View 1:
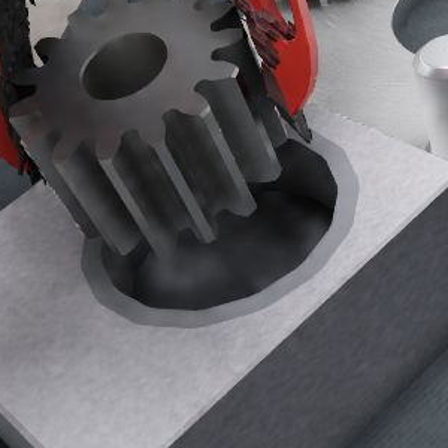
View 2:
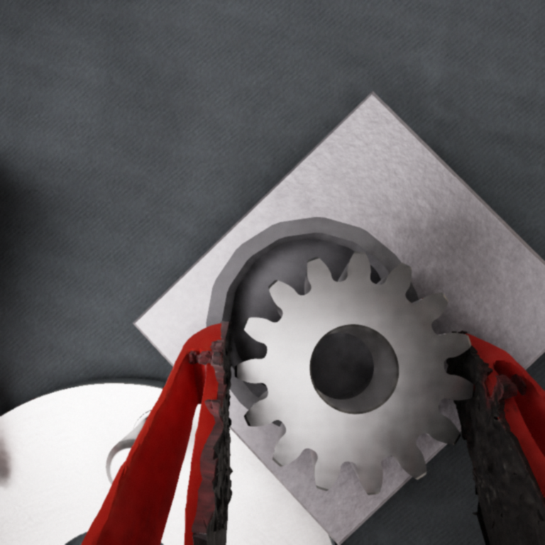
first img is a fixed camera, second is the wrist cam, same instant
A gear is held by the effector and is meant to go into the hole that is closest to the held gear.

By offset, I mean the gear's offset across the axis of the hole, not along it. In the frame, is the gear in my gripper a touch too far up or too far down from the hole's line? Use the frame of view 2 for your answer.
down
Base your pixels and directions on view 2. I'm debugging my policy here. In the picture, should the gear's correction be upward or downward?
Upward
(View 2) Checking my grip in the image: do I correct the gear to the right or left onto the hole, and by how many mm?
Left, 6.2 mm
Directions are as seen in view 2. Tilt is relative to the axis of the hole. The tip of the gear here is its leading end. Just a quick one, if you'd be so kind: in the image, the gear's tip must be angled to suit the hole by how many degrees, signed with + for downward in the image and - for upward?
-8.0°
